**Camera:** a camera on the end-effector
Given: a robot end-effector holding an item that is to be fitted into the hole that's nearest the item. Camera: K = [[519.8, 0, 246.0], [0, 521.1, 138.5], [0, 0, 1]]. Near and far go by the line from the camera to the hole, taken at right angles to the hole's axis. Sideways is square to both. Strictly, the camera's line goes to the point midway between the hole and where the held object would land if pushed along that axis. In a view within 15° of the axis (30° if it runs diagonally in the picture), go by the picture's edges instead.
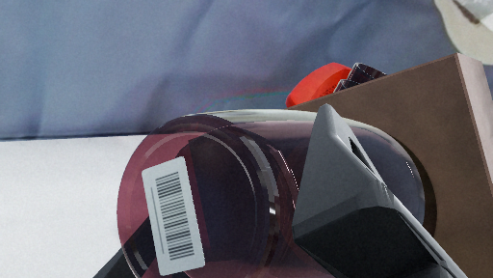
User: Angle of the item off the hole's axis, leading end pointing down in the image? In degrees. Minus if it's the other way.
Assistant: +4.5
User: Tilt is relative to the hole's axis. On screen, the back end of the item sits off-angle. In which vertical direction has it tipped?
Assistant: Up
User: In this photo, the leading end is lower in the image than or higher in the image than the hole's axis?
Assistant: higher
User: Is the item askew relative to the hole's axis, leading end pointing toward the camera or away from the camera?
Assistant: away
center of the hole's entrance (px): (355, 205)
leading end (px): (341, 201)
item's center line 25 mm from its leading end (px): (322, 202)
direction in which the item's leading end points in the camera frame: [0.50, 0.08, 0.86]
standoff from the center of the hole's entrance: 12.8 mm
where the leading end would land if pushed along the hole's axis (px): (352, 197)
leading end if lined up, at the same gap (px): (344, 209)
